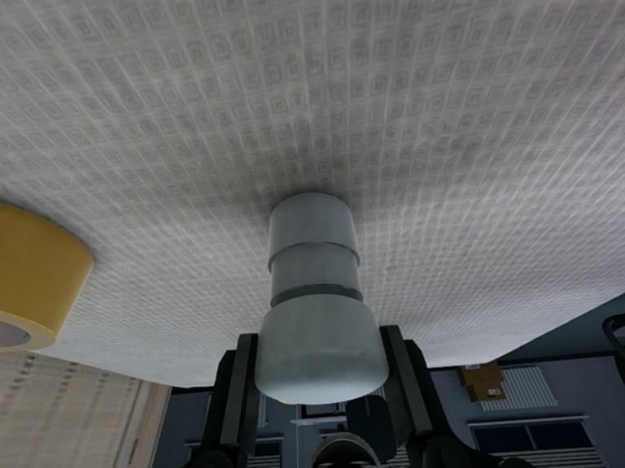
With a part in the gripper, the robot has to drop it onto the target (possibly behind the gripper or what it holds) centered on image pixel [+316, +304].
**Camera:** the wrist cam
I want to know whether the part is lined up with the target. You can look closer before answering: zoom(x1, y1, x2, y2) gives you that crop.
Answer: zoom(210, 230, 420, 440)
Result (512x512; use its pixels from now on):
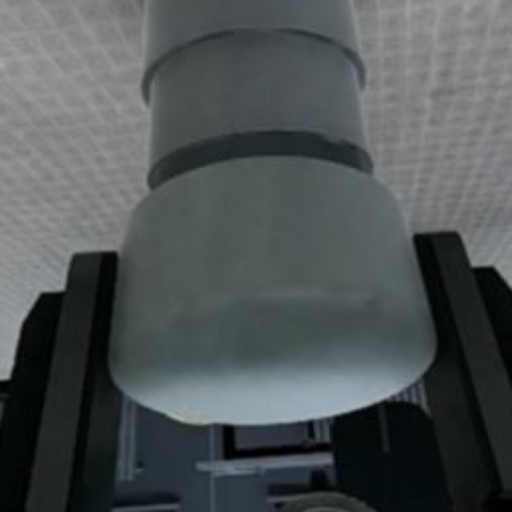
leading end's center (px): (264, 240)
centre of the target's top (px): (260, 180)
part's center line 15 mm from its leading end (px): (270, 324)
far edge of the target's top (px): (263, 218)
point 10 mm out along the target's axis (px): (264, 230)
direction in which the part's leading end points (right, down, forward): [-0.05, -0.66, 0.75]
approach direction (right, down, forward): [-0.06, -0.80, 0.60]
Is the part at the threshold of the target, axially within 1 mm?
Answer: no
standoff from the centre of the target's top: 13 mm
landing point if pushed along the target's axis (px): (260, 171)
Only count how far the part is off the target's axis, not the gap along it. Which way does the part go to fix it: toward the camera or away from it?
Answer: Away from the camera, 5 mm.
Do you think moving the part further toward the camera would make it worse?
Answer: Yes
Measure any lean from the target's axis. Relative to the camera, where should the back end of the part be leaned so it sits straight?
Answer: Away from the camera
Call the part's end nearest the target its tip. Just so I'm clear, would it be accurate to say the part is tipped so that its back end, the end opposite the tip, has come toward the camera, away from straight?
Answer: Yes
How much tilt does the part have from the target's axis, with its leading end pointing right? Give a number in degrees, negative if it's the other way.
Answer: 0
